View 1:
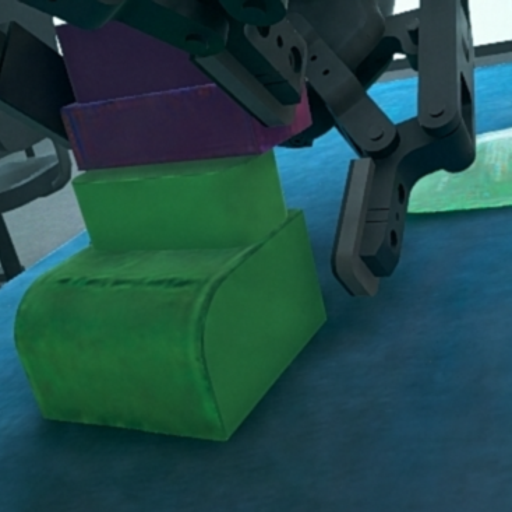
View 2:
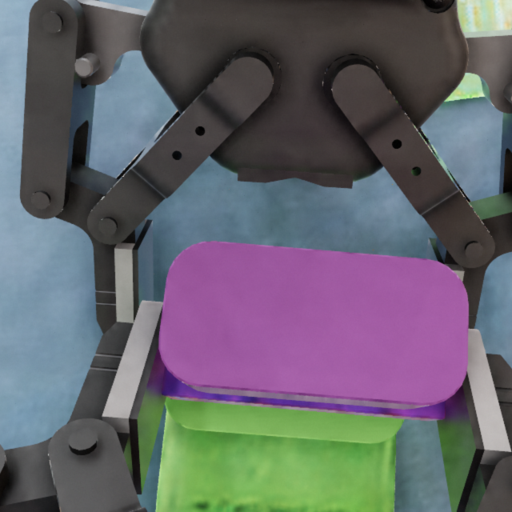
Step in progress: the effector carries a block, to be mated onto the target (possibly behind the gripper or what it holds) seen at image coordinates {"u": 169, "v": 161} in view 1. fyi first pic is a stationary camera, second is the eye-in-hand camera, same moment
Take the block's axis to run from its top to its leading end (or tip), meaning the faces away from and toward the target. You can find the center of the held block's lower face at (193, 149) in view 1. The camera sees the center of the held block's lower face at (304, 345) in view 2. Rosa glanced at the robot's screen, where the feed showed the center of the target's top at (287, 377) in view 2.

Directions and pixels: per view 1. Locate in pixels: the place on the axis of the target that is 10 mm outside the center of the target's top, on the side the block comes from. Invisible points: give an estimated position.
(160, 127)
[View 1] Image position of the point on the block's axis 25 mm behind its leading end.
(171, 63)
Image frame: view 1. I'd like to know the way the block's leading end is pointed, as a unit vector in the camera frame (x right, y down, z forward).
[0.21, 0.90, 0.38]
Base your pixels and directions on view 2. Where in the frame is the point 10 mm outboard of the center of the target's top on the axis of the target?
(288, 374)
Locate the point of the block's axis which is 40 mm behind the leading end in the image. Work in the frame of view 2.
(313, 322)
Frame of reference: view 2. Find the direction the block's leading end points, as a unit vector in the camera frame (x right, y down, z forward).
[-0.02, 0.27, 0.96]
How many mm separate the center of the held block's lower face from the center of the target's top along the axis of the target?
1.0 mm
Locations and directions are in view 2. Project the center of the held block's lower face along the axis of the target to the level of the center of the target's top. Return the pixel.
(304, 345)
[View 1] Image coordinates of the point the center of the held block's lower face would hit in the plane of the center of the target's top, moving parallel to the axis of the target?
(194, 152)
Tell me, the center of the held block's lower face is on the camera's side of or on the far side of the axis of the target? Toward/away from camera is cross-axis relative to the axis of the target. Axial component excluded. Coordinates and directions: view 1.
Far side
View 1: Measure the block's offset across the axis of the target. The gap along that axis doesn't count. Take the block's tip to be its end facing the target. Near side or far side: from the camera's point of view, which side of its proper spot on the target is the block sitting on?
Far side
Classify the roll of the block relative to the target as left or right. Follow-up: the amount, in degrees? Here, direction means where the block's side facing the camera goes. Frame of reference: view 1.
Left, 0.4°
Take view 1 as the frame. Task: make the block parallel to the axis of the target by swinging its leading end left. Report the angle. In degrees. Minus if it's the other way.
0.2
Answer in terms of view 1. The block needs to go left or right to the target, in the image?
Left
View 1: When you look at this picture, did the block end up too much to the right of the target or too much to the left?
right
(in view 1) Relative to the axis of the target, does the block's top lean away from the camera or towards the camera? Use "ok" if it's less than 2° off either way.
ok
